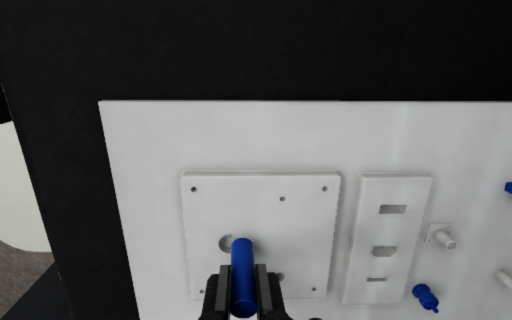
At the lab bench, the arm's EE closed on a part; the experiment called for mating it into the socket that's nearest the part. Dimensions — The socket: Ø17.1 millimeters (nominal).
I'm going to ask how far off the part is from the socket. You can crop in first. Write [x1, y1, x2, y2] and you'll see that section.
[170, 180, 310, 320]
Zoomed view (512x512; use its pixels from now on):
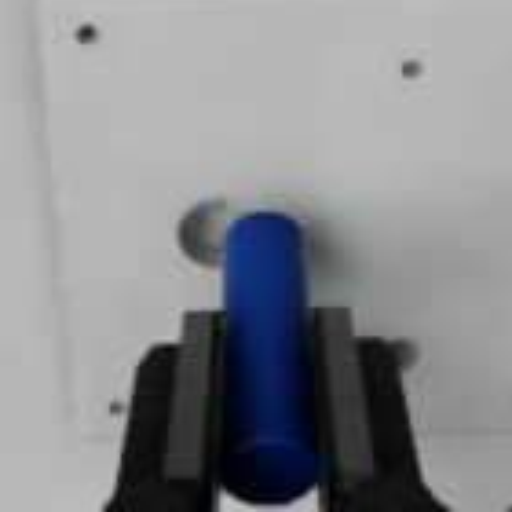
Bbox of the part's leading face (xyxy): [223, 209, 304, 270]
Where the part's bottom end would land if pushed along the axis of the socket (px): (264, 222)
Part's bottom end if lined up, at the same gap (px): (219, 253)
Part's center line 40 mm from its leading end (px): (269, 421)
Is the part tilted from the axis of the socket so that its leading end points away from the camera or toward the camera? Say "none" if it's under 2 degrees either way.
Toward
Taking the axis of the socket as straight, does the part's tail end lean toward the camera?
No
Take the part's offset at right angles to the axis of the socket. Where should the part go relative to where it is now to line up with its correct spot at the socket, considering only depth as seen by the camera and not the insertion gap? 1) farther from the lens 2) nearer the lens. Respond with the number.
1
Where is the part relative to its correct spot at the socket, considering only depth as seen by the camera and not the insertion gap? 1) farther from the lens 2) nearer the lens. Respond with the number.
2
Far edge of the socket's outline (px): (219, 269)
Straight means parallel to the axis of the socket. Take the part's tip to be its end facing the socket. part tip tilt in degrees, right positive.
-2
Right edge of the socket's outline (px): (263, 236)
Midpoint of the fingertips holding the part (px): (267, 380)
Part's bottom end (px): (264, 240)
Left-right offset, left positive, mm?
-9 mm
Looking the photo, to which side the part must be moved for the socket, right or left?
Left
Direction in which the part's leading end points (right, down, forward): [-0.06, -0.45, 0.89]
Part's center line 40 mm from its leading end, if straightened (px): (261, 402)
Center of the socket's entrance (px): (220, 235)
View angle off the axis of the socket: 38 degrees
